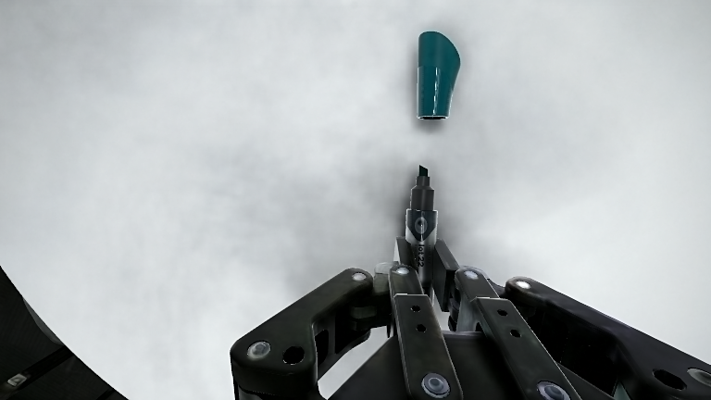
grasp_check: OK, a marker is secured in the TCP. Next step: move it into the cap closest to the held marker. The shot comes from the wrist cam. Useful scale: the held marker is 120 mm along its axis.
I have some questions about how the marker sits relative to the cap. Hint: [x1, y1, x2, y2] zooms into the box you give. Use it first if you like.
[340, 80, 500, 240]
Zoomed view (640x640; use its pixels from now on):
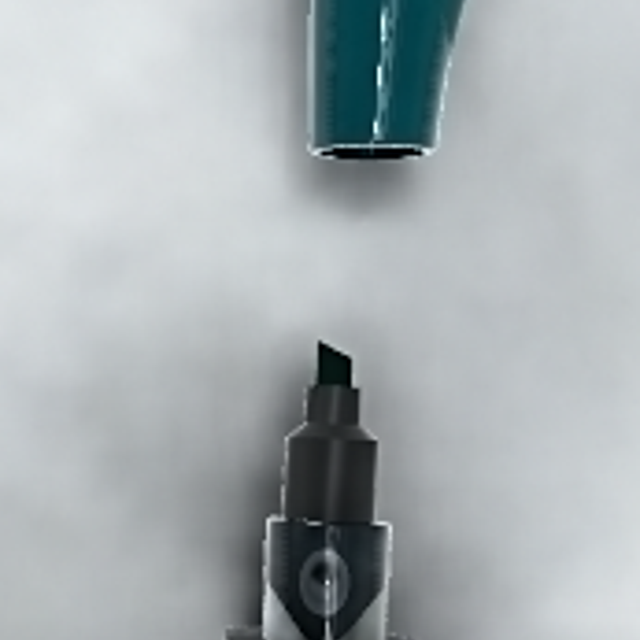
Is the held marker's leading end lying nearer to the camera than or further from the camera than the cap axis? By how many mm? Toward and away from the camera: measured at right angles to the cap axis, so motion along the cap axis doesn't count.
Hard to tell from this view: somewhere between 8 mm nearer and 9 mm further. I'd look again from closer, or from another side.
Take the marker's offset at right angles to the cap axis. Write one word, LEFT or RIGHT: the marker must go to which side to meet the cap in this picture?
RIGHT
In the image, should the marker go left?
No
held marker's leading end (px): [329, 342]
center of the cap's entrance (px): [372, 152]
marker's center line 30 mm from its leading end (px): [320, 562]
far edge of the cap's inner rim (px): [371, 158]
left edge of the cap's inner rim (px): [319, 153]
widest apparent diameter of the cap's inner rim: 106 px
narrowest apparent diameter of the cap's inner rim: 13 px
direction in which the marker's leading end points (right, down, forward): [0.04, -1.00, -0.02]
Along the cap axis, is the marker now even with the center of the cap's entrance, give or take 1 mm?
no
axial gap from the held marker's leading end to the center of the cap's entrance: 25 mm
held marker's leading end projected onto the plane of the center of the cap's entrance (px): [340, 151]
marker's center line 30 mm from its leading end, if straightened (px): [317, 558]
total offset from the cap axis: 4 mm
